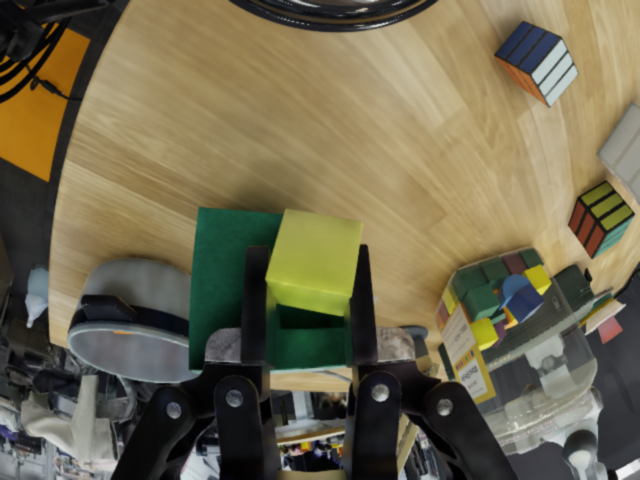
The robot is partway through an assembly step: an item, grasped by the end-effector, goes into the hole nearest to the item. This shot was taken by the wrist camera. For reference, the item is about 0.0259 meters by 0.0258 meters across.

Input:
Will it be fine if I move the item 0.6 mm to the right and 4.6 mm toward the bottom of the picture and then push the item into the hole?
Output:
Not yet. Tilt the item's back end 18 deg to the right, pivoting on its leading end. Turn it 17 deg anticlockwise, as seen from its back end. Then make that move, and slide it straight in.
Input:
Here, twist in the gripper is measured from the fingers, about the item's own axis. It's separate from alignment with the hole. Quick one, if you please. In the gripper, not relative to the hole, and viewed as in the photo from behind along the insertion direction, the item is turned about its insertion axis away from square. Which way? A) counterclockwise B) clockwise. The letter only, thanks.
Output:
B
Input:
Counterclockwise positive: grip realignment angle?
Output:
+12°
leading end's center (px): [315, 278]
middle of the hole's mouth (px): [311, 296]
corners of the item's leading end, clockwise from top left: [290, 243], [353, 255], [343, 317], [275, 303]
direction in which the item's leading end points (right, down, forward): [-0.02, 0.46, 0.89]
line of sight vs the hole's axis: 25 deg
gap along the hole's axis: 7.5 mm
